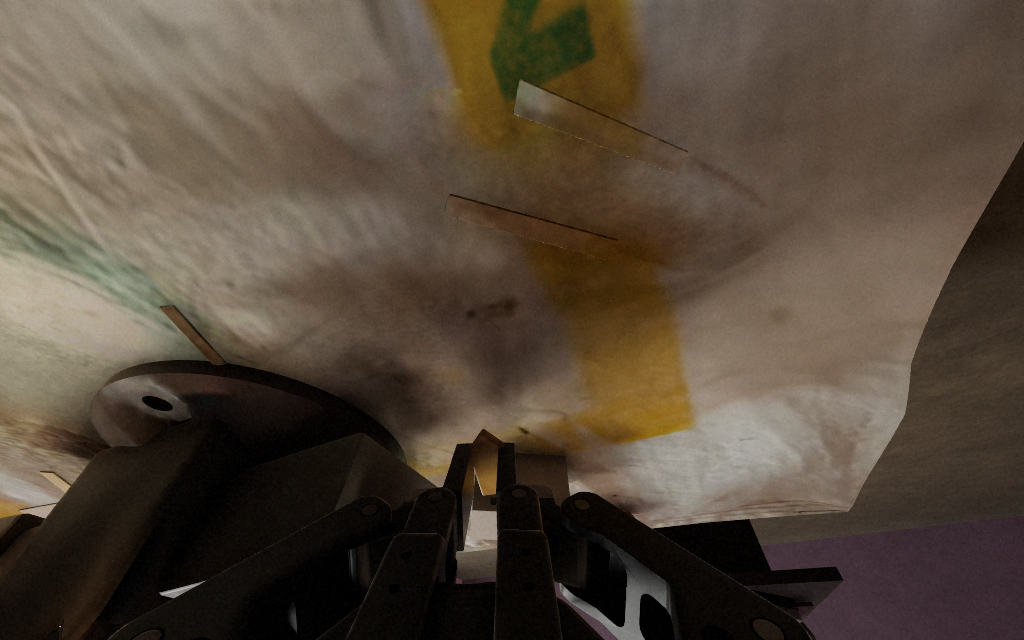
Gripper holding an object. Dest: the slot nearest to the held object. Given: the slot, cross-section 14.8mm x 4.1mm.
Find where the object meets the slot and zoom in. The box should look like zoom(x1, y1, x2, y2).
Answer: zoom(420, 430, 530, 540)
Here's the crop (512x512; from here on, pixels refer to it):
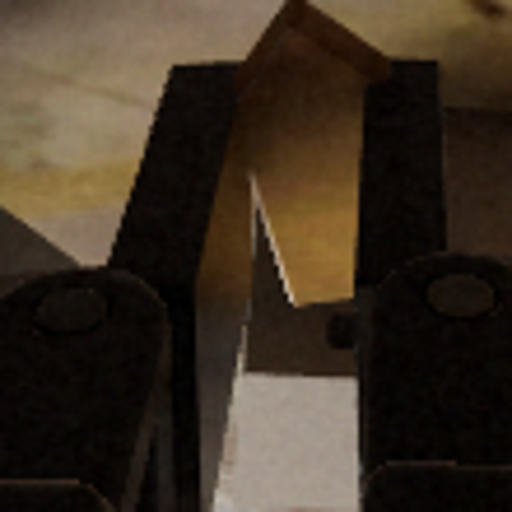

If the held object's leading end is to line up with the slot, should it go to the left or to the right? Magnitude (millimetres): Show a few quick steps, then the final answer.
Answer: Leading end at [347, 286], slot at [388, 333]
Gap along the axis ≈ 13.4 mm
Pushed straight in, it lands at [339, 333]
Its miss has a component of 47.9 px to the left
Scale that way ≈ 8.32 px/mm
Offset = 47.9 / 8.32 = 5.8 mm
=> Right, 5.8 mm

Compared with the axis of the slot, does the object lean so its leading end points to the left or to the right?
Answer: Right

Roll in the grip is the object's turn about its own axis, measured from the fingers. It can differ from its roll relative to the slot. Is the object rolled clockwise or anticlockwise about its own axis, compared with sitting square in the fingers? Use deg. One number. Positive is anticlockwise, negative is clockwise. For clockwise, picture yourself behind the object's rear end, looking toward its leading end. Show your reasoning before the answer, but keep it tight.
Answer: Across its leading end, its midline runs from [288, 293] to [405, 278]
Square in the fingers, that would run from [288, 287] to [405, 285]
So it's rolled about 6° anticlockwise
=> 6

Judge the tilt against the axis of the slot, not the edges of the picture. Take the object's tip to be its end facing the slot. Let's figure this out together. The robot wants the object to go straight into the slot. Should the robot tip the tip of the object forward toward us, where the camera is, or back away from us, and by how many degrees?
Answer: Forward toward us, 8 degrees.

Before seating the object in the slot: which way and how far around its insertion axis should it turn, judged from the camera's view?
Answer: clockwise 7°

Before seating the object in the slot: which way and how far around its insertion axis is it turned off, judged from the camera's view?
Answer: counterclockwise 7°

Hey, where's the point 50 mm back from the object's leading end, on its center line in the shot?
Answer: [314, 122]

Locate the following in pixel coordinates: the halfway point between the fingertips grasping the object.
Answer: [310, 166]

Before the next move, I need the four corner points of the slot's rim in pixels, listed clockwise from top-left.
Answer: [327, 313], [449, 318], [449, 354], [325, 348]

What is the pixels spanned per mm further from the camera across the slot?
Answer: 8.6

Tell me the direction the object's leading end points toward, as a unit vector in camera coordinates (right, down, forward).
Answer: [0.02, 0.65, 0.76]

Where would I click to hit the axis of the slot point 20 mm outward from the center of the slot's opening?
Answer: [403, 261]

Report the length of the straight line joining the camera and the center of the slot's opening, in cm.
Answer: 23.1 cm

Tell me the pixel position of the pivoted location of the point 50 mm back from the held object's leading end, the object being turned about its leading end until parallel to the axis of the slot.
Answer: [383, 63]

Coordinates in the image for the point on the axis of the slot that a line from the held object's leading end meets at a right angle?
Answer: [398, 286]
